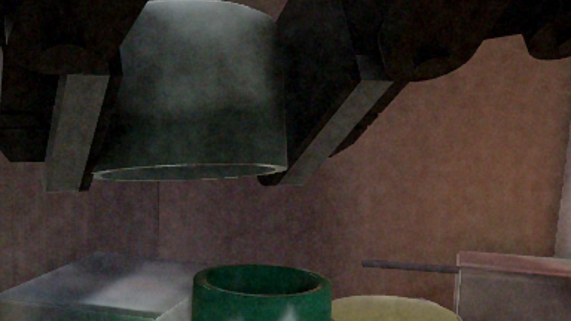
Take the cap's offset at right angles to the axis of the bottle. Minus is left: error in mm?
-12.2 mm

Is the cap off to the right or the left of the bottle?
It's off to the left.

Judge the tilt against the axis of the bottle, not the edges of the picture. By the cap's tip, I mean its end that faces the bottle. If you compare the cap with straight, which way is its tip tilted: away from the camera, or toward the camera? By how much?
Toward the camera, 11.7 degrees

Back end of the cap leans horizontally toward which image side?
Left

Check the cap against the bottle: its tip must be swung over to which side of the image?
Left
